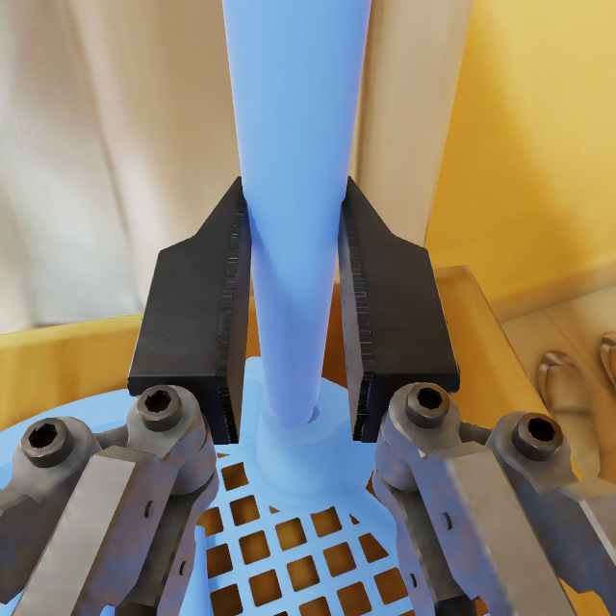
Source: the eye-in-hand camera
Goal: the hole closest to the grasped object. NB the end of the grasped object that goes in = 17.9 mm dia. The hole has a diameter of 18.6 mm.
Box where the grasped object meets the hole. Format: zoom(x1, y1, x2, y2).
zoom(220, 300, 440, 520)
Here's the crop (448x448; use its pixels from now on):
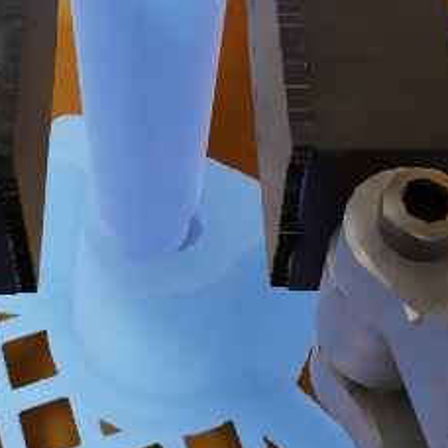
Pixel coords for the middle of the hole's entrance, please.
x=165, y=215
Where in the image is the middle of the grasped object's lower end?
x=146, y=222
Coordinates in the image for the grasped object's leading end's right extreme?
x=188, y=222
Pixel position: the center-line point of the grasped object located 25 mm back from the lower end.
x=146, y=177
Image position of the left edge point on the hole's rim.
x=125, y=216
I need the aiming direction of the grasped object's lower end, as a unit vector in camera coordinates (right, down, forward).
[-0.03, 0.51, 0.86]
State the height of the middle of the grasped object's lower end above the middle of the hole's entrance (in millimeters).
21.5 mm
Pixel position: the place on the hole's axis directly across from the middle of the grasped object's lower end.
x=165, y=169
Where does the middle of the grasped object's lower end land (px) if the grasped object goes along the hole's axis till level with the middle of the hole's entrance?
x=147, y=266
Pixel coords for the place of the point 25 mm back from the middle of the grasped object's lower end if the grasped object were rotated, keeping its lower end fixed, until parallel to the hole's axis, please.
x=143, y=162
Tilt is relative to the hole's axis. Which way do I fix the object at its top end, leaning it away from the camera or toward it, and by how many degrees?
Away from the camera, 8°
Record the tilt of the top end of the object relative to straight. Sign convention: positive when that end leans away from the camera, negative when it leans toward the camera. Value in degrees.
-8°
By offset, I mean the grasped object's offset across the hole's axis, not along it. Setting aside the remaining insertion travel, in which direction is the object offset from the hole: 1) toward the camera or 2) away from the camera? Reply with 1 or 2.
1
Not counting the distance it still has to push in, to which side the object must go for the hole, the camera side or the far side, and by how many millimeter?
To the far side, 12.6 mm.
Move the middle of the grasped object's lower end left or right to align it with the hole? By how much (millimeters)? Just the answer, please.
right, 4.4 mm
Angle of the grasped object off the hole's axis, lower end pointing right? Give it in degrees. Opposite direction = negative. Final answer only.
-1
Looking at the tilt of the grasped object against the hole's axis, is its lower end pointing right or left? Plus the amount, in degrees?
left, 1 deg
